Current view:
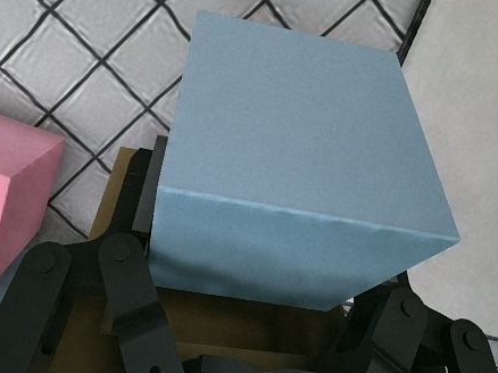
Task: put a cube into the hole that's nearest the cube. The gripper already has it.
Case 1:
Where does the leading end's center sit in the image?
x=241, y=216
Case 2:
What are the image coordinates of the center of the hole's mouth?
x=215, y=250
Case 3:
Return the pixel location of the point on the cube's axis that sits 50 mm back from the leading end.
x=279, y=147
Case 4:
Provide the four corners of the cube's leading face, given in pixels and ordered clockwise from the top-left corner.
x=175, y=139, x=313, y=165, x=326, y=314, x=144, y=285
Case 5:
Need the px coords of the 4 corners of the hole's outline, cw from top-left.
x=141, y=173, x=289, y=197, x=319, y=358, x=99, y=333
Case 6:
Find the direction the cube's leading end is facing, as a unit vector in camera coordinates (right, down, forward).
[-0.18, 0.58, 0.79]
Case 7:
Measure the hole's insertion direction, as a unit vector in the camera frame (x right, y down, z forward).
[-0.19, 0.74, 0.64]
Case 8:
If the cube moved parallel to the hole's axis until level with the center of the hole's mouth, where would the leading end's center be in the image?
x=237, y=227
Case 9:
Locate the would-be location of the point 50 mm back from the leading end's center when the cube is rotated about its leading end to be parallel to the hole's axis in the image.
x=277, y=125
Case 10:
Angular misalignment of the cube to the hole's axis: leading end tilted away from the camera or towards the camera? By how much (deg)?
Away, 12°
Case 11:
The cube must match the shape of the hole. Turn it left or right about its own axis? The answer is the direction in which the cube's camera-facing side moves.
Right
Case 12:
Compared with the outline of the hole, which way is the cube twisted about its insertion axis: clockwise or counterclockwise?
It's twisted clockwise.
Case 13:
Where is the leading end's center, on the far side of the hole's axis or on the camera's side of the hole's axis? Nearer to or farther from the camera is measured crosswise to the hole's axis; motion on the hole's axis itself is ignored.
Far side
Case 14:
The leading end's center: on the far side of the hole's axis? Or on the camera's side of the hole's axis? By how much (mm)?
Far side, 15.8 mm
